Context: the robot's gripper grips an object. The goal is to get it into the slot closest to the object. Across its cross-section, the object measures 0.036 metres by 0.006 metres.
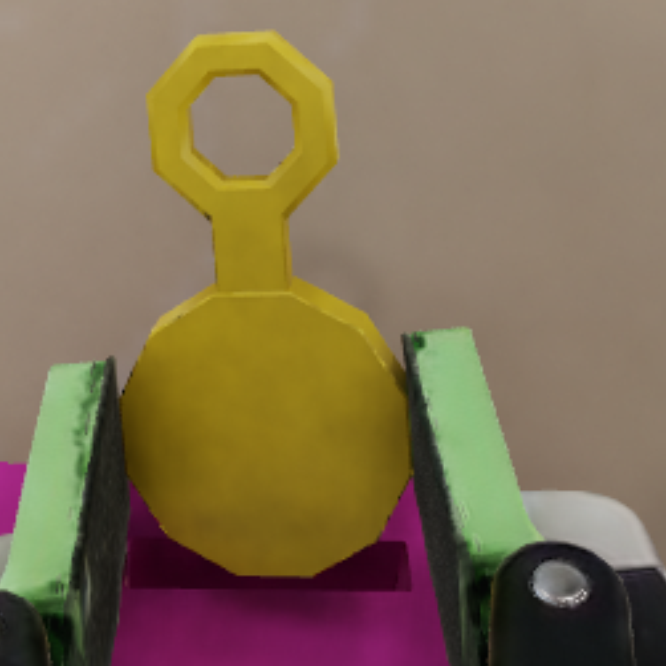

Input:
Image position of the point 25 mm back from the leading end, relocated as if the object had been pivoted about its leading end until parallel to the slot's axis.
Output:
(295, 444)
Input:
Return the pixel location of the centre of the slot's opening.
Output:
(269, 563)
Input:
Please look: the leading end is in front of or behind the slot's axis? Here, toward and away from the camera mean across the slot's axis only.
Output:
In front
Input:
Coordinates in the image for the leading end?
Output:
(278, 563)
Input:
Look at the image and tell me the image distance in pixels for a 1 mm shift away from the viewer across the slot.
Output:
7.5
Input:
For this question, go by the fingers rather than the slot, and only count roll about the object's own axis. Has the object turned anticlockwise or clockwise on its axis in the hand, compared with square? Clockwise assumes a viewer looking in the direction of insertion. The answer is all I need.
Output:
Clockwise
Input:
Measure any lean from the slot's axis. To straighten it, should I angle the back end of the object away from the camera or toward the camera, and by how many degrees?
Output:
Toward the camera, 29 degrees
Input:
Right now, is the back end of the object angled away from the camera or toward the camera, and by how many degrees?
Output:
Away from the camera, 29 degrees
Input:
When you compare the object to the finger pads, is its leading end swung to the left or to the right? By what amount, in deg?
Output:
0°
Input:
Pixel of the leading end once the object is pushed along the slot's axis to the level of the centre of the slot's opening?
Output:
(275, 581)
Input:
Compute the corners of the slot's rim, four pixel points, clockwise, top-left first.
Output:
(128, 537), (406, 541), (413, 591), (125, 588)
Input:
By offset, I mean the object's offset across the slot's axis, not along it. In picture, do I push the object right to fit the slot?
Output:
No
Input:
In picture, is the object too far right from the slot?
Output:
Yes
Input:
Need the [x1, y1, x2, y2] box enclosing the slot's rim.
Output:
[125, 537, 413, 591]
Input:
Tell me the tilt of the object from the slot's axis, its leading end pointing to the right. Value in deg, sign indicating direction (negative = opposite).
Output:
12
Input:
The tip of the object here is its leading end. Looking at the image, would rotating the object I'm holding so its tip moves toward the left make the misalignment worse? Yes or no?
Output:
No
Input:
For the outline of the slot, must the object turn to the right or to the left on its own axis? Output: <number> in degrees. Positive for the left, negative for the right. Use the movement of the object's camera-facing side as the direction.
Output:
-11
